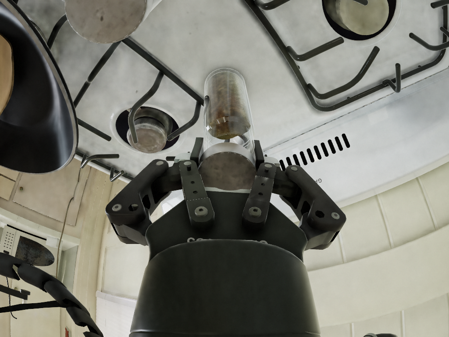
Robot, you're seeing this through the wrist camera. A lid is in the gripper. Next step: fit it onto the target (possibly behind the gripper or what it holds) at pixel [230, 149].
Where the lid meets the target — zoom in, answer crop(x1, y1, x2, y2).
crop(180, 110, 280, 210)
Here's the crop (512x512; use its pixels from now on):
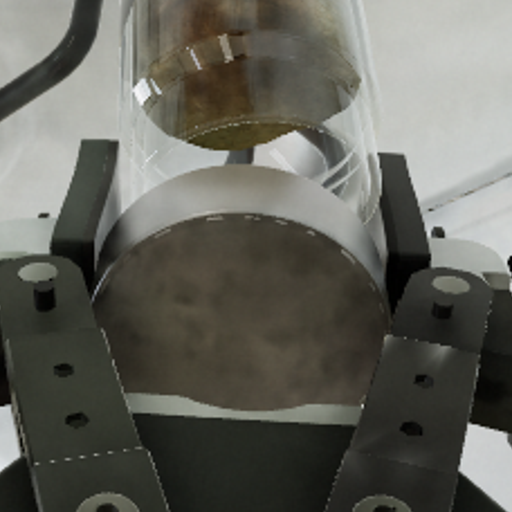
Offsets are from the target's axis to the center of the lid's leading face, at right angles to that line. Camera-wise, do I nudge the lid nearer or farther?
nearer
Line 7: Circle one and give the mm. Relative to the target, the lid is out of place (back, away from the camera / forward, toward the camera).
Back, away from the camera, 7.9 mm
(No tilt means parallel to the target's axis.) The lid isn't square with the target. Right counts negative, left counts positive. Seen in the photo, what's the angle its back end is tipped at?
2°
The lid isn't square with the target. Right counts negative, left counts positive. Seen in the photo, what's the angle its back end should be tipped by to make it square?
-2°
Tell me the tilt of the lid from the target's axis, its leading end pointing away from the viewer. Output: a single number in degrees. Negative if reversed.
23
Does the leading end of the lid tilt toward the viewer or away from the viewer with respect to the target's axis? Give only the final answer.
Away
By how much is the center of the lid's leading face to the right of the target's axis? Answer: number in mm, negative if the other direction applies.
-3.9
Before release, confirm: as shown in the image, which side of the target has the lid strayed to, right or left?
Left
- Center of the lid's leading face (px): [239, 290]
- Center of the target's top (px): [257, 199]
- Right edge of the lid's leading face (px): [383, 282]
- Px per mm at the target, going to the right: 6.5
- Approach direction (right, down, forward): [-0.05, -0.84, 0.53]
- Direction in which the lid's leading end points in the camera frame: [0.02, -0.57, 0.82]
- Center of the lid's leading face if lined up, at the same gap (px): [262, 260]
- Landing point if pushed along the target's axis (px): [235, 230]
